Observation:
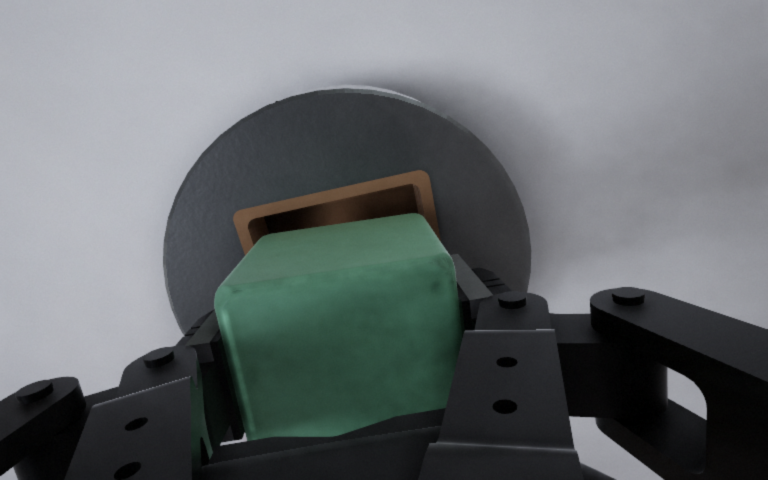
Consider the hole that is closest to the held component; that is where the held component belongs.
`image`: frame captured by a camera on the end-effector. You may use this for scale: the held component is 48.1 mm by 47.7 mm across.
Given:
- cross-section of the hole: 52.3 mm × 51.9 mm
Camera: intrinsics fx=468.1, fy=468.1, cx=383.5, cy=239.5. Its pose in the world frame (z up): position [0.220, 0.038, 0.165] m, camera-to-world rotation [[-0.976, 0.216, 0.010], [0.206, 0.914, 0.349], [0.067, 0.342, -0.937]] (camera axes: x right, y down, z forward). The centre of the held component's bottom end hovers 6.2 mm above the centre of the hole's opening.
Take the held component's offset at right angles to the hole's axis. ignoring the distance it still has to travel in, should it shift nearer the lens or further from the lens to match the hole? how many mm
nearer the lens, 3.3 mm
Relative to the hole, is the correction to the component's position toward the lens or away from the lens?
Toward the lens
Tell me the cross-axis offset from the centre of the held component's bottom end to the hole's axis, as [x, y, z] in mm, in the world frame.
[-0.3, -3.3, 0.0]
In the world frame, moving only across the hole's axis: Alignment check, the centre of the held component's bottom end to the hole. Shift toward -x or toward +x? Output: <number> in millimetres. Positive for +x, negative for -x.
-0.3
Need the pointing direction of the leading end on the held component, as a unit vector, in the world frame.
[0.01, 0.10, -0.99]
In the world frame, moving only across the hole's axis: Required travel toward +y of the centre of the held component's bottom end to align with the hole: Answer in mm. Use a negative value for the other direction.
-3.3
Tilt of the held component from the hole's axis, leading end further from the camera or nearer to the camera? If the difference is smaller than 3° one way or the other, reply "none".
Further
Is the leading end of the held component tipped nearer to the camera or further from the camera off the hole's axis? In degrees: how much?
5.9° further
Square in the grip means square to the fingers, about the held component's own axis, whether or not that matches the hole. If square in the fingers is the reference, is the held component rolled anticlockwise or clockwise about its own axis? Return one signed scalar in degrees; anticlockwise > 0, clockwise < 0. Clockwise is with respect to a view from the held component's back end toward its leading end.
-0.4
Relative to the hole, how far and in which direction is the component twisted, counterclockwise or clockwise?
It's twisted 4.4° clockwise.
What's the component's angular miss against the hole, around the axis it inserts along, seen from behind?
4.4 degrees clockwise
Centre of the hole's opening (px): (352, 280)
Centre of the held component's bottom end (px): (353, 298)
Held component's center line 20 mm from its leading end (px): (352, 327)
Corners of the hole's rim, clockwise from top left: (245, 220), (418, 182), (446, 333), (294, 366)
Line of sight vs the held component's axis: 21.3°
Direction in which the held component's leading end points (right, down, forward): [-0.05, -0.24, 0.97]
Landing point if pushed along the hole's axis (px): (353, 289)
